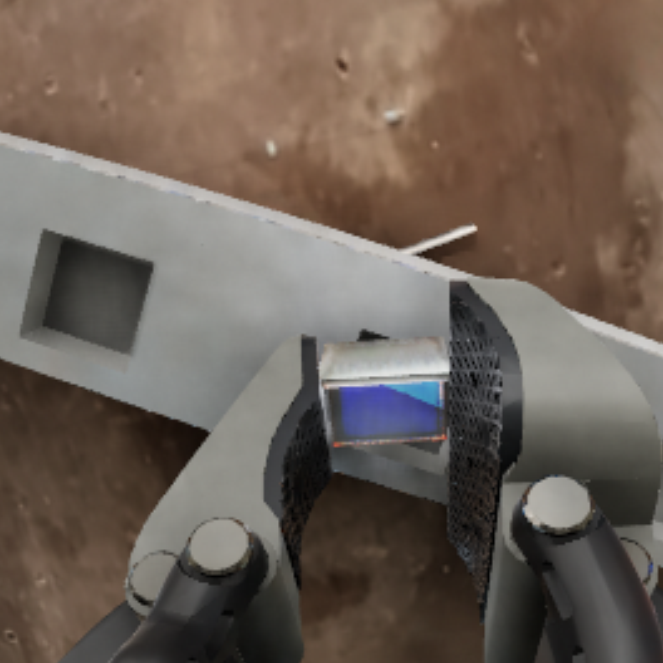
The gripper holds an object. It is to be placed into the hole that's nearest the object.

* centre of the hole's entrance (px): x=403, y=404
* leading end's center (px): x=387, y=391
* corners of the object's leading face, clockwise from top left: x=325, y=343, x=442, y=336, x=446, y=437, x=334, y=444
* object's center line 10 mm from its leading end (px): x=387, y=410
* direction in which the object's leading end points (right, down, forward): [0.04, -0.30, 0.95]
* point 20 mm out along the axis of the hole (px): x=408, y=438
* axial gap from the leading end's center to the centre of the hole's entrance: 2.1 mm
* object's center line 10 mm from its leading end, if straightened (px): x=388, y=406
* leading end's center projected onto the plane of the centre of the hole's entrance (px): x=387, y=388
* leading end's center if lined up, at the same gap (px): x=403, y=407
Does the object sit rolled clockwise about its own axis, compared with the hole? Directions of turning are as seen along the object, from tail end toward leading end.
no
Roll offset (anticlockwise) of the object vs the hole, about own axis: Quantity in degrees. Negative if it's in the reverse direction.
+22.2
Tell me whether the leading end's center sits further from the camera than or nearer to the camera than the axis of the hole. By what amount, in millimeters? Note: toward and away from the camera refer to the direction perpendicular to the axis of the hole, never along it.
nearer, 3.4 mm
